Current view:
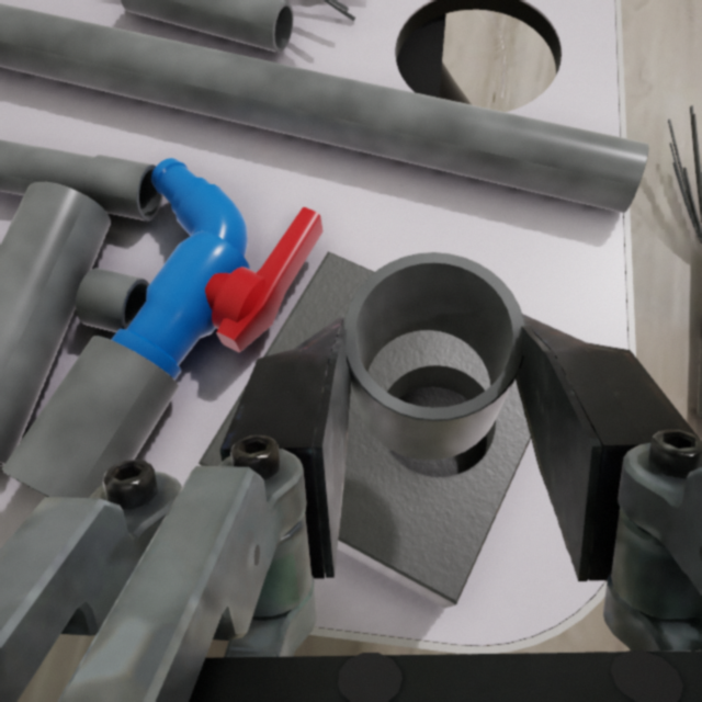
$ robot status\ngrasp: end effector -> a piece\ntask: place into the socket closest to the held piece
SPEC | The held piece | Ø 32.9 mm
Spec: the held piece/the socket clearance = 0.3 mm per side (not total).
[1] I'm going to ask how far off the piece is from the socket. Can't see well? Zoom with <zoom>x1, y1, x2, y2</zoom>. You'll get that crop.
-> <zoom>260, 270, 570, 580</zoom>
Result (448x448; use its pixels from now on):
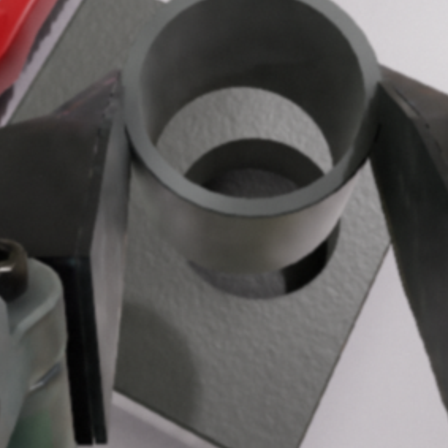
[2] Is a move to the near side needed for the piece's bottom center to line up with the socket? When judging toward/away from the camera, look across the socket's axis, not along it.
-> no
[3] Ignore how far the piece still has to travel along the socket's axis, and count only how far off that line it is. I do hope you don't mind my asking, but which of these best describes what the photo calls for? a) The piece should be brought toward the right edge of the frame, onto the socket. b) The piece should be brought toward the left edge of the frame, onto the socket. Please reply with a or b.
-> a
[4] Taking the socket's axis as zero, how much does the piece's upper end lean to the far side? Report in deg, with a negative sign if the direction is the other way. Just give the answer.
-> -1.3
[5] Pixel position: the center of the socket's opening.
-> (255, 216)
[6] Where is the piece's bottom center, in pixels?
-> (241, 170)
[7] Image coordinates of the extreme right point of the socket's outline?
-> (339, 232)
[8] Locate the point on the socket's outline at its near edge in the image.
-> (241, 297)
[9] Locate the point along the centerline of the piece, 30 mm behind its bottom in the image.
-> (249, 99)
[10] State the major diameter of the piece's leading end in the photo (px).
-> 213 px
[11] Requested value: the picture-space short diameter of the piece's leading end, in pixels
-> 200 px
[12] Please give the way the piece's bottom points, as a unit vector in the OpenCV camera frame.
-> [0.07, 0.35, 0.93]
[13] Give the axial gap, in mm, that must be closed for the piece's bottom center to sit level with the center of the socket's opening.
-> 45.3 mm
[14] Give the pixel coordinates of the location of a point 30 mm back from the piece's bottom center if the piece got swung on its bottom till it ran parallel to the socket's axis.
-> (253, 94)
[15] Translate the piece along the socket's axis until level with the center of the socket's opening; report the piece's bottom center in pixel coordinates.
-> (231, 243)
